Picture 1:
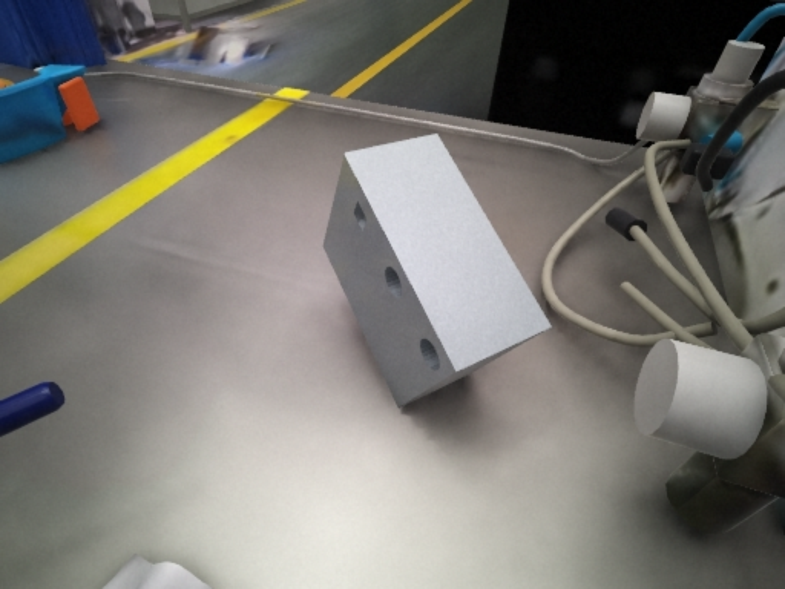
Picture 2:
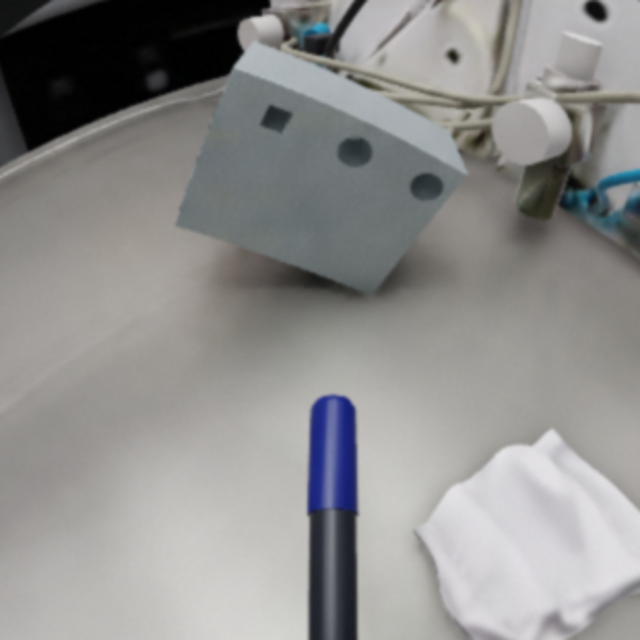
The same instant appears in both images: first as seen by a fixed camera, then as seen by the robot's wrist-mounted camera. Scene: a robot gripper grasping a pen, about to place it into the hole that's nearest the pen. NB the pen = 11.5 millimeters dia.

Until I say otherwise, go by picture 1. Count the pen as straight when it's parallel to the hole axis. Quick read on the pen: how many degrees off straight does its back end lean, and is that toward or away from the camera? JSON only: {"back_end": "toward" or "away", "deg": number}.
{"back_end": "away", "deg": 5.7}
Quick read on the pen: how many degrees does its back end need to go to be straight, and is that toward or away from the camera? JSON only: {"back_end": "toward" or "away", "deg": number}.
{"back_end": "toward", "deg": 5.7}
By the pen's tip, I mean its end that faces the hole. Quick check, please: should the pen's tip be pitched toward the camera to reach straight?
No
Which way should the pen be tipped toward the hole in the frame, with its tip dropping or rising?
dropping
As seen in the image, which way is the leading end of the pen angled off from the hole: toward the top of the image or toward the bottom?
top
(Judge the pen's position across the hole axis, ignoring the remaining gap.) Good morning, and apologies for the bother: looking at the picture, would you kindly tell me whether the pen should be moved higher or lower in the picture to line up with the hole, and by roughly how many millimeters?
Lower, by 2.2 mm
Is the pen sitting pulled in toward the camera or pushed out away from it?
Pushed out away from the camera, 7.0 mm.
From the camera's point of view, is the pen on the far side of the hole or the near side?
The far side
